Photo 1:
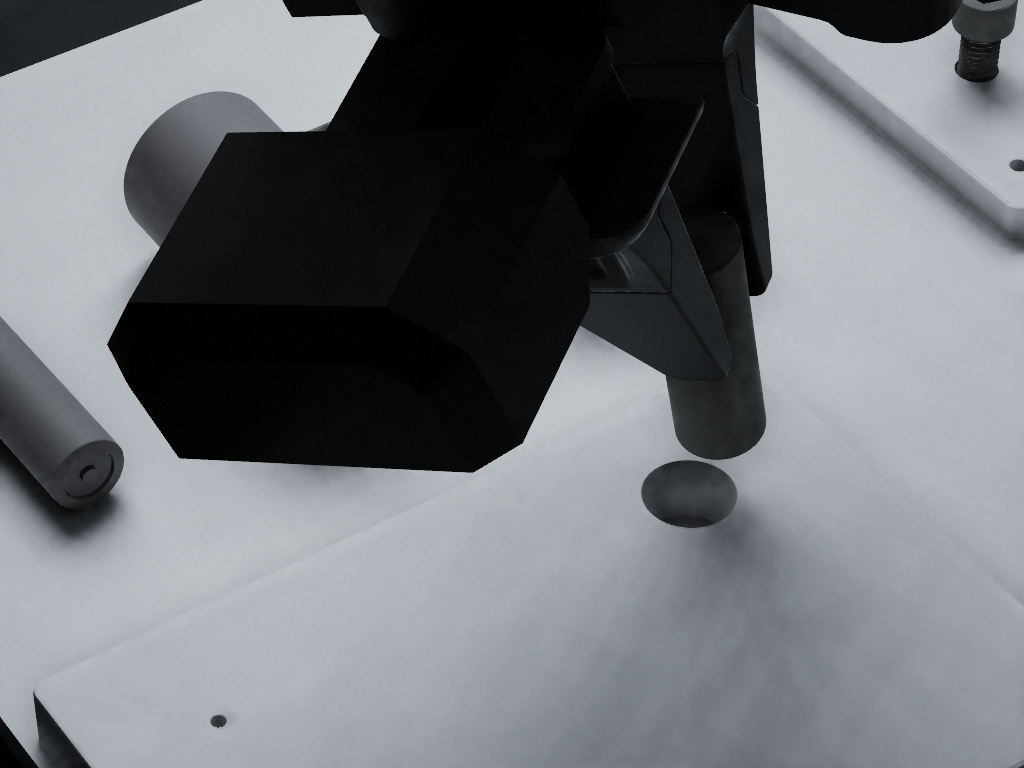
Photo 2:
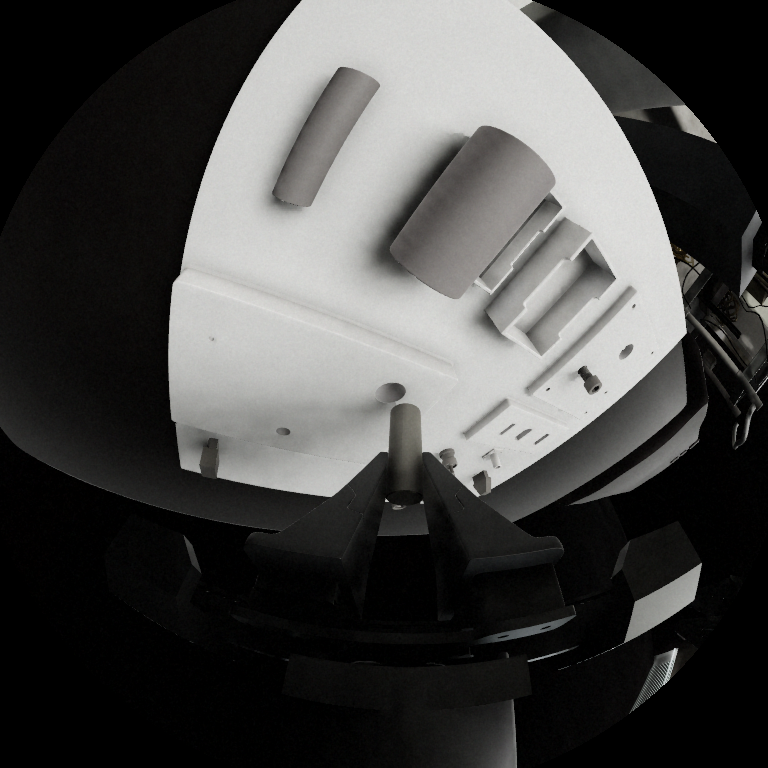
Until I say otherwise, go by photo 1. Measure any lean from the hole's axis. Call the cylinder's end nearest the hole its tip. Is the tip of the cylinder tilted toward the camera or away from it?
away
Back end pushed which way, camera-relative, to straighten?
Away from the camera.
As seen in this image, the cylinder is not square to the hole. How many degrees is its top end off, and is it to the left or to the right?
8 degrees, to the left
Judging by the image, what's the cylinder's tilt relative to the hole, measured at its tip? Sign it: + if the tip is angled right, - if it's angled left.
8°
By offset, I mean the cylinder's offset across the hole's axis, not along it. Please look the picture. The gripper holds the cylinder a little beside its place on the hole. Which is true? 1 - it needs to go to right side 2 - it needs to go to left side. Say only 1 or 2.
2
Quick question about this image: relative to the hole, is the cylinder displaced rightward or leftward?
It's displaced rightward.
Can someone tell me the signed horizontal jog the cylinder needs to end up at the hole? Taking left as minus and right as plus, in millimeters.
-4.7 mm
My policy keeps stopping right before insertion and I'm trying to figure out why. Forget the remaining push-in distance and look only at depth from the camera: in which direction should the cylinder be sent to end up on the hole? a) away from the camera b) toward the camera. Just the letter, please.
b
